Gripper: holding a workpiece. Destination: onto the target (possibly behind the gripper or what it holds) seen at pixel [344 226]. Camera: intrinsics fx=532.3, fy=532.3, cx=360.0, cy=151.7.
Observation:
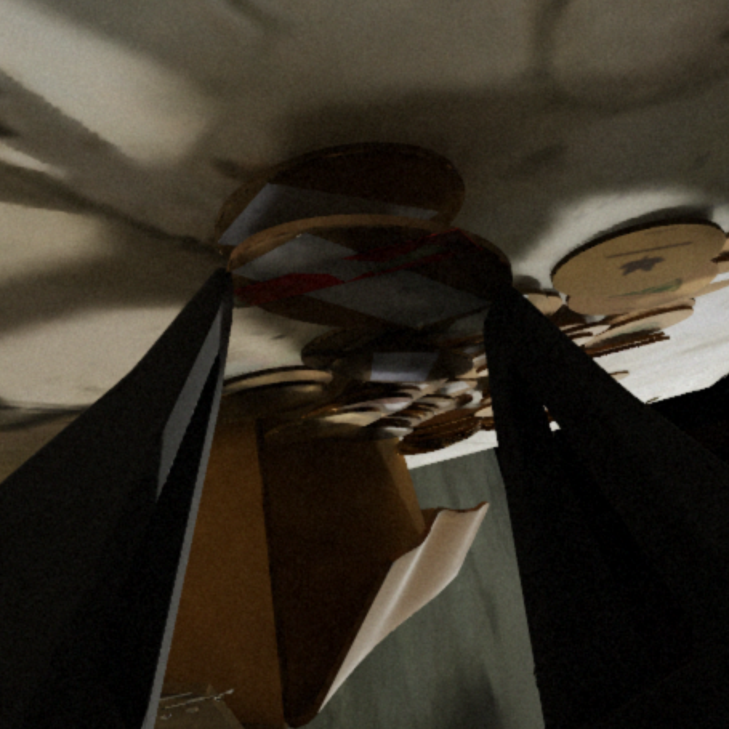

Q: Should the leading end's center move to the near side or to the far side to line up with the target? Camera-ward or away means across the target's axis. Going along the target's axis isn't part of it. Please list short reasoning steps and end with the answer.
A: Leading end at [368, 279], target at [344, 226]
Gap along the axis ≈ 14.7 mm
Pushed straight on, it lands at [354, 215]
Its miss has a component of 8.3 px to the near side
Scale that way ≈ 2.12 px/mm
Offset = 8.3 / 2.12 = 3.9 mm
Answer: far side
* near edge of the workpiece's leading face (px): [356, 214]
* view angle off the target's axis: 63°
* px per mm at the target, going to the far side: 2.1
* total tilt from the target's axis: 13°
